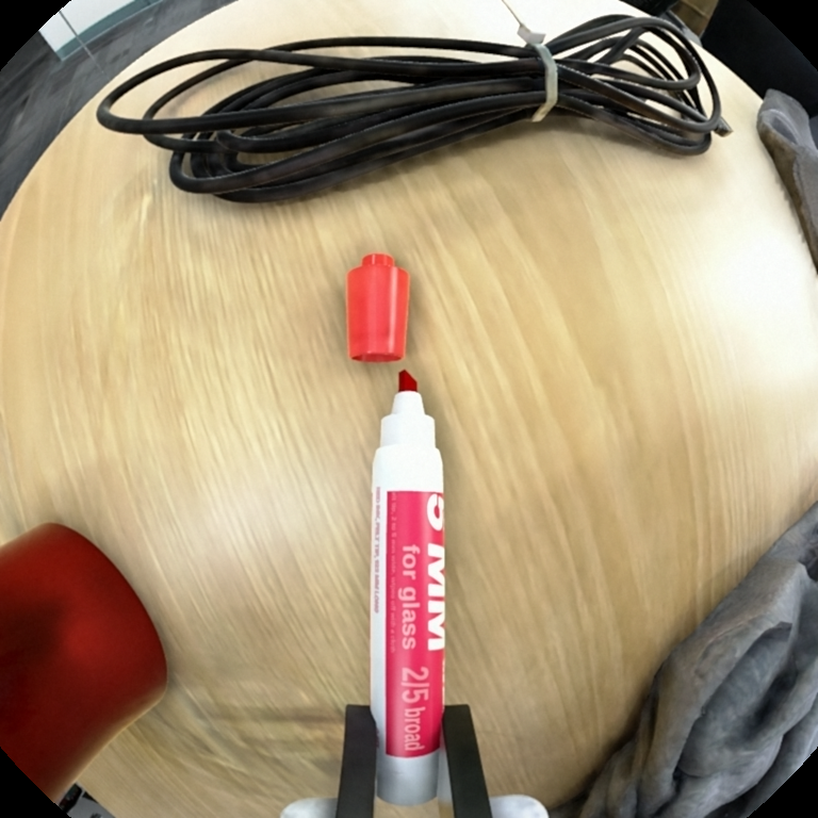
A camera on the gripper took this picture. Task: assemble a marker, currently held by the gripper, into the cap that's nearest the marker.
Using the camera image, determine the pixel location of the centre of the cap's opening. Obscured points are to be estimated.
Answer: (376, 358)

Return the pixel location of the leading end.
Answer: (405, 371)

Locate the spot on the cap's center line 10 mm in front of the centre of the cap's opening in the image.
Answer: (376, 395)

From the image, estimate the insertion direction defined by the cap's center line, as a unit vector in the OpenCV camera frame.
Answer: [0.00, -1.00, 0.04]

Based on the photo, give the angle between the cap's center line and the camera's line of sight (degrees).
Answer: 80°

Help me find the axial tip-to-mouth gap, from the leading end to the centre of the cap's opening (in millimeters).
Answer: 4 mm

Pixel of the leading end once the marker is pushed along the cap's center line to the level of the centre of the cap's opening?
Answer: (405, 355)

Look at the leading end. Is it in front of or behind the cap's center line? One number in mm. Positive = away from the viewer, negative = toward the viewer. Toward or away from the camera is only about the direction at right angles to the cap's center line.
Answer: -4

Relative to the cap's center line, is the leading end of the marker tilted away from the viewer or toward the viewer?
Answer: Away

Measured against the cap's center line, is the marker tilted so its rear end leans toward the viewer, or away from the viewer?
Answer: Toward
